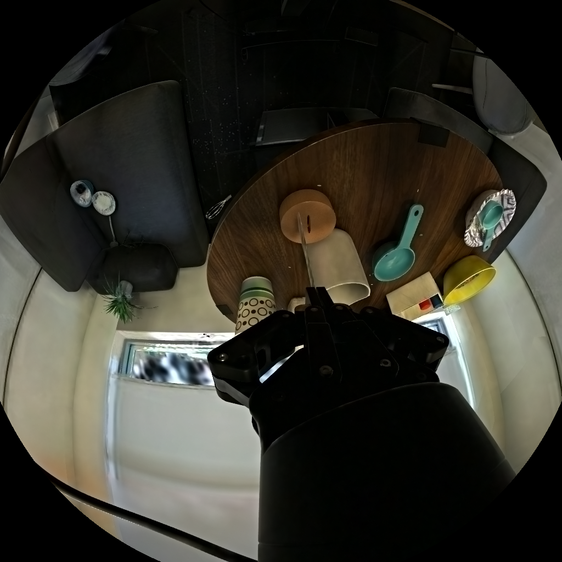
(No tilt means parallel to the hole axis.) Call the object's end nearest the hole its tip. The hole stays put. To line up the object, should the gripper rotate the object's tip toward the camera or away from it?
Rotate the tip 9.8° toward the camera.

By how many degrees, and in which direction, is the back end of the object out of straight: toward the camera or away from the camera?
9.8°, toward the camera

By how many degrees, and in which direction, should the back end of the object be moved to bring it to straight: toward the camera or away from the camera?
9.8°, away from the camera

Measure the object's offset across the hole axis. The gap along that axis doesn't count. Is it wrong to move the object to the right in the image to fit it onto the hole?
No

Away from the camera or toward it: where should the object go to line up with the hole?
Away from it

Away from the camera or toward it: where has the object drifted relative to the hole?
Toward it

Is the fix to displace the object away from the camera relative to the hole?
Yes
